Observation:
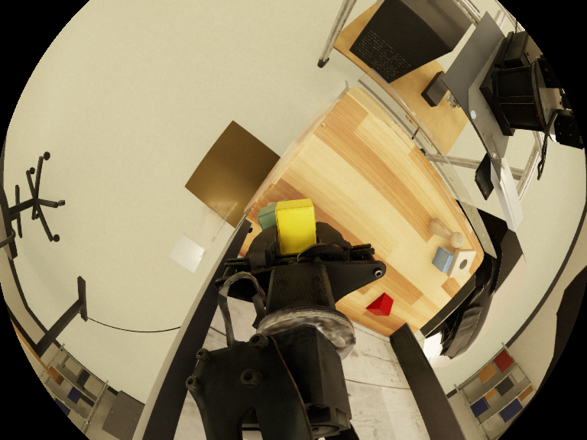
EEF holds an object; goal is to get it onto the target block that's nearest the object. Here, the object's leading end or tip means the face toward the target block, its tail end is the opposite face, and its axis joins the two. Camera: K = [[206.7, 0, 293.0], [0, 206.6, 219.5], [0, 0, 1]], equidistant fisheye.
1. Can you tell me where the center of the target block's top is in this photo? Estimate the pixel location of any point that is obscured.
(277, 226)

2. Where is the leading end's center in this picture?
(298, 233)

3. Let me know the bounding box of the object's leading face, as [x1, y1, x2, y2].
[277, 198, 316, 265]

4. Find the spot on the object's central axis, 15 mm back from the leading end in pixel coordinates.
(298, 240)

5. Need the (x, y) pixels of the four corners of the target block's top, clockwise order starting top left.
(255, 217), (287, 206), (298, 236), (268, 246)

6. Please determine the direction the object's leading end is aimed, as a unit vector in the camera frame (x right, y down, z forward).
[0.00, -0.28, 0.96]

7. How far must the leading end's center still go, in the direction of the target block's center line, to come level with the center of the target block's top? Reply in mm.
3.0 mm

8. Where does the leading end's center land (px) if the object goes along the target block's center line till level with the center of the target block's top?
(297, 232)

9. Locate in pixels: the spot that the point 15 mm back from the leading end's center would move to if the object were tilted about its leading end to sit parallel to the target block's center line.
(298, 240)

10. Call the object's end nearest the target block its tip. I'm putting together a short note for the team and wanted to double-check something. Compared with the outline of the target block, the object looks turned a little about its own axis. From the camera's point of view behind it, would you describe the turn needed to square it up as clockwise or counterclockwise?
Counterclockwise

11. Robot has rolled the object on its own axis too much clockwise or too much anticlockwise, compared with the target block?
clockwise

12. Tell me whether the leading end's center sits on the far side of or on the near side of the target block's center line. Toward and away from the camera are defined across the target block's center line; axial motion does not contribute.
far side

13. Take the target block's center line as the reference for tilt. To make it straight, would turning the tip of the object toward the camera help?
Yes

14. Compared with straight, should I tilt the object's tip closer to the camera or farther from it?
Closer to the camera.

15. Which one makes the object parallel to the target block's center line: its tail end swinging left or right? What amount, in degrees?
right, 2 degrees

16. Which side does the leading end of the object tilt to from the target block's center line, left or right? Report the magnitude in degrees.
right, 2 degrees

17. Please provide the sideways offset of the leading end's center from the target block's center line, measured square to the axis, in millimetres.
18.7 mm
